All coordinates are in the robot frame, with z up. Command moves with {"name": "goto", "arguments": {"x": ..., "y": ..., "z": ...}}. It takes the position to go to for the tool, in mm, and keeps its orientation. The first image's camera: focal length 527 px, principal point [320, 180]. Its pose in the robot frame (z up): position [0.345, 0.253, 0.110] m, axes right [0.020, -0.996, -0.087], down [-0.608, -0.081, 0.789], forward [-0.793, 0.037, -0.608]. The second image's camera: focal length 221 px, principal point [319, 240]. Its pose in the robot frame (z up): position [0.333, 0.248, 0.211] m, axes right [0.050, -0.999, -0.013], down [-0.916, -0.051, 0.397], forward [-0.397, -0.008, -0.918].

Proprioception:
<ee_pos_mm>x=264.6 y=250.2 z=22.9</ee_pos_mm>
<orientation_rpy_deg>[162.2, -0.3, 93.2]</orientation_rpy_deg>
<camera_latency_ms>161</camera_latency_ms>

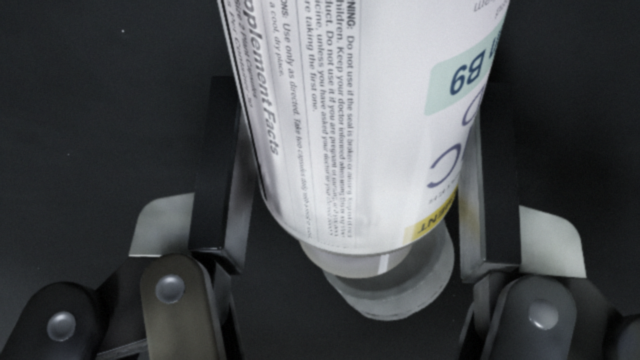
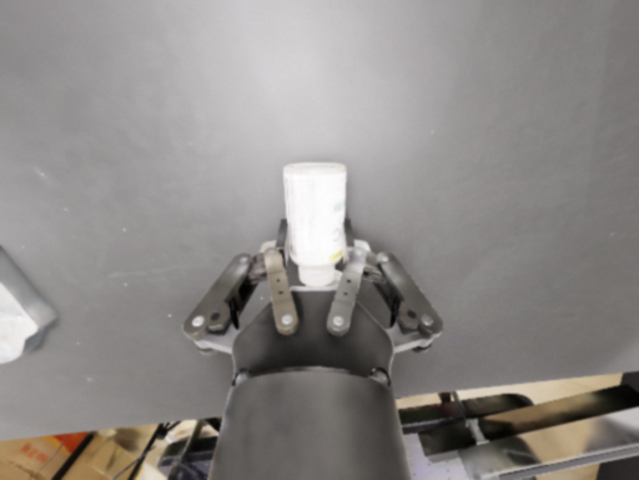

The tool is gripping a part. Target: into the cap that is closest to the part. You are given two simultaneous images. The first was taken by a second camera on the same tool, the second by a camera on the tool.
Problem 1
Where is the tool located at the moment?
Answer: x=264.6 y=250.2 z=22.9
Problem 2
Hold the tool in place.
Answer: {"name": "goto", "arguments": {"x": 264.6, "y": 250.2, "z": 22.9}}
